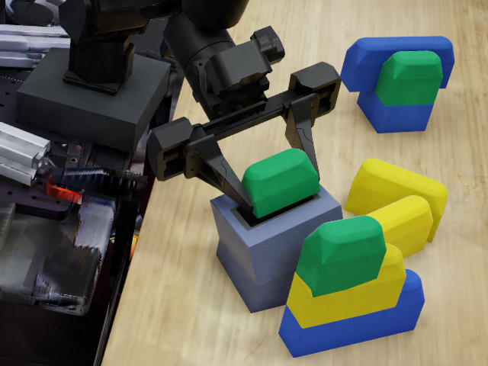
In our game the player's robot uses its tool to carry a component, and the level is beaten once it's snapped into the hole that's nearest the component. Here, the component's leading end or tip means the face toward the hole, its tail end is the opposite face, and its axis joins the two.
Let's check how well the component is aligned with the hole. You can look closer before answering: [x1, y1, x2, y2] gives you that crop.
[220, 110, 380, 270]
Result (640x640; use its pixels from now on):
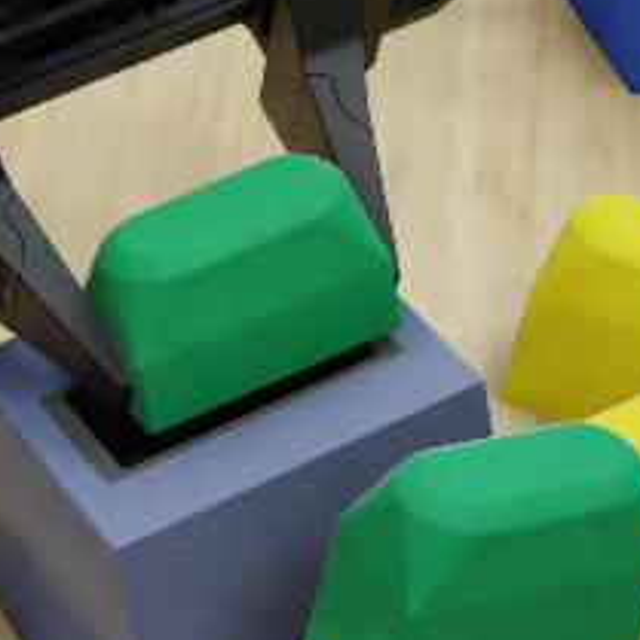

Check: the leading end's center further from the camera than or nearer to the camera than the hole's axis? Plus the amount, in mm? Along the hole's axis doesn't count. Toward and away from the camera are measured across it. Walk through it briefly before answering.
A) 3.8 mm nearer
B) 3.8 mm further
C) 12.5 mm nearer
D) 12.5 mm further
Leading end at (246, 346), hole at (219, 375)
Gap along the axis ≈ 3.6 mm
Pushed straight in, it lands at (249, 358)
Its miss has a component of 10.3 px further from the camera
Scale that way ≈ 2.73 px/mm
Offset = 10.3 / 2.73 = 3.8 mm
Answer: B

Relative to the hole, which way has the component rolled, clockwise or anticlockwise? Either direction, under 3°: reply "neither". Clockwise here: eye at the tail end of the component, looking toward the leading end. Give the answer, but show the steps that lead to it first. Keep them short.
Across its leading end, its midline runs from (119, 401) to (371, 292)
Matched to the hole, that would run from (120, 401) to (370, 291)
So it's rolled about 1° clockwise
Answer: neither
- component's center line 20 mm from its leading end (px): (232, 275)
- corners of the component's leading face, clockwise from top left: (90, 366), (339, 259), (404, 325), (150, 436)
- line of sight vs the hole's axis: 52°
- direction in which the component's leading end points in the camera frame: [0.18, 0.80, 0.58]
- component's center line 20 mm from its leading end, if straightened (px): (232, 277)
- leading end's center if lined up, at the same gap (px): (216, 362)
